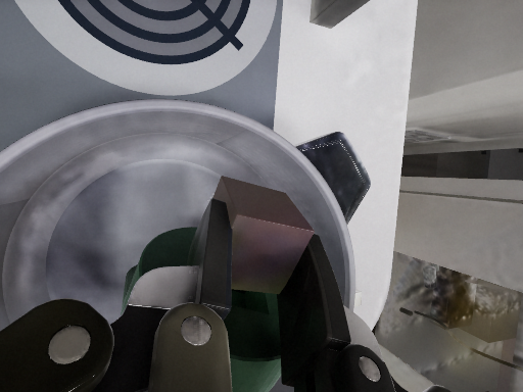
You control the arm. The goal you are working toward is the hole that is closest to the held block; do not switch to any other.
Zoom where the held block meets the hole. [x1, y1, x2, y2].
[120, 150, 330, 360]
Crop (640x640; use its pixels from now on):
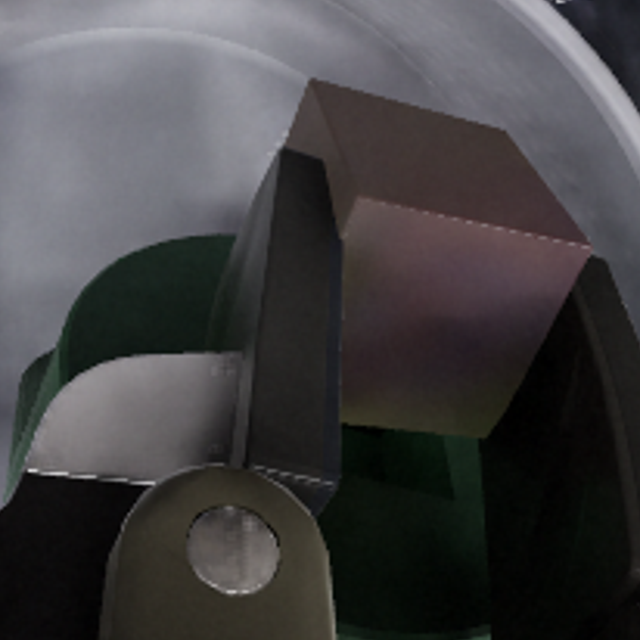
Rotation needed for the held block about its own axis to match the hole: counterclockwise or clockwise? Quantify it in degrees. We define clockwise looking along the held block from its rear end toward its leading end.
clockwise, 10°
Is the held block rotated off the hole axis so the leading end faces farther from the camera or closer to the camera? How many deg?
farther, 1°
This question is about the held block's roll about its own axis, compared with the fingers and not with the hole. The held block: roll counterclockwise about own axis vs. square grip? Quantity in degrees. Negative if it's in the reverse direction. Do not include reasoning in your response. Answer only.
10
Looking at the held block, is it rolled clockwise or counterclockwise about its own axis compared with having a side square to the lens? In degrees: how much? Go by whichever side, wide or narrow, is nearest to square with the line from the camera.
counterclockwise, 27°
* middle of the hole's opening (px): (341, 391)
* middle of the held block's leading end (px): (357, 348)
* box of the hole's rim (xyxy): [227, 296, 455, 501]
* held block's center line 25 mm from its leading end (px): (443, 157)
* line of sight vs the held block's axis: 57°
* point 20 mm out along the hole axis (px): (412, 254)
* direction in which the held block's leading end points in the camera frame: [-0.38, 0.86, 0.34]
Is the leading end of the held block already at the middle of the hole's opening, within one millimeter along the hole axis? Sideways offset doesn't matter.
no
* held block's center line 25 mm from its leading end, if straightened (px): (454, 161)
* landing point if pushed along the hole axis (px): (331, 400)
